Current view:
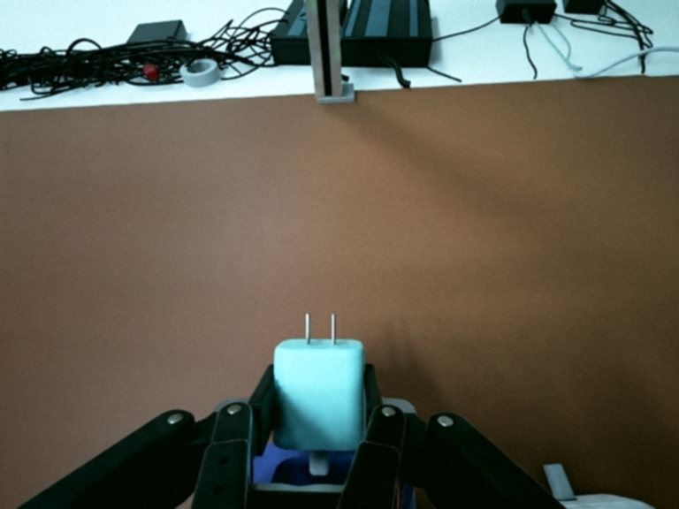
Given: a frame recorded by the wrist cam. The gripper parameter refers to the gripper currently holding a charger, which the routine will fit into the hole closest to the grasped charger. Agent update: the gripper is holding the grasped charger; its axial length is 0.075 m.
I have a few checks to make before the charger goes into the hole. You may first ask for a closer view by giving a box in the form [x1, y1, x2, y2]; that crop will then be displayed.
[190, 249, 450, 509]
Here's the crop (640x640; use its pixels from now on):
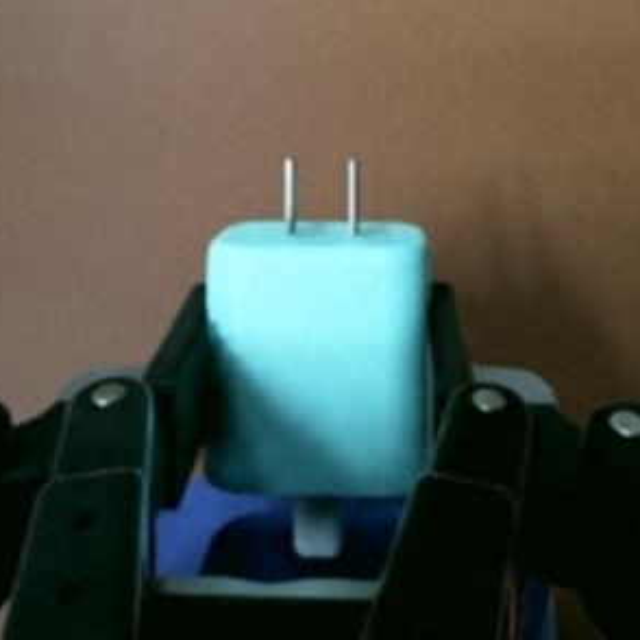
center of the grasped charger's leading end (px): [318, 552]
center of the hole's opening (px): [317, 556]
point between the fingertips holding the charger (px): [324, 324]
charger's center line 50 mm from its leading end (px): [321, 283]
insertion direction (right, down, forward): [0.06, 1.00, -0.06]
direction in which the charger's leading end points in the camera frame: [-0.01, 0.99, -0.11]
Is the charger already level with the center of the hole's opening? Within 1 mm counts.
yes
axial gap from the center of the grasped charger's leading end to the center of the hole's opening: 0.5 mm
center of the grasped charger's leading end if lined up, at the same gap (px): [317, 553]
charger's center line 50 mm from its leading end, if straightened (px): [302, 287]
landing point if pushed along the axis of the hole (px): [318, 555]
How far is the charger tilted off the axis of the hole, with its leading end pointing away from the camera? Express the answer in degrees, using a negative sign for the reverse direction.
-3
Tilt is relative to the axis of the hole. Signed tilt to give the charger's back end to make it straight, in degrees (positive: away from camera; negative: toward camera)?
-3°
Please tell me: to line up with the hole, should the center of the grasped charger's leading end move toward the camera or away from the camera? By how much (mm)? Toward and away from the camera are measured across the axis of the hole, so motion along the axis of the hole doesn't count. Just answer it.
toward, 0.3 mm
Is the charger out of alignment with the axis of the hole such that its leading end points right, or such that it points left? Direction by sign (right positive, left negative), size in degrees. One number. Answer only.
-4
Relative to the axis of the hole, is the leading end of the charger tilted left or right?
left
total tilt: 5 degrees
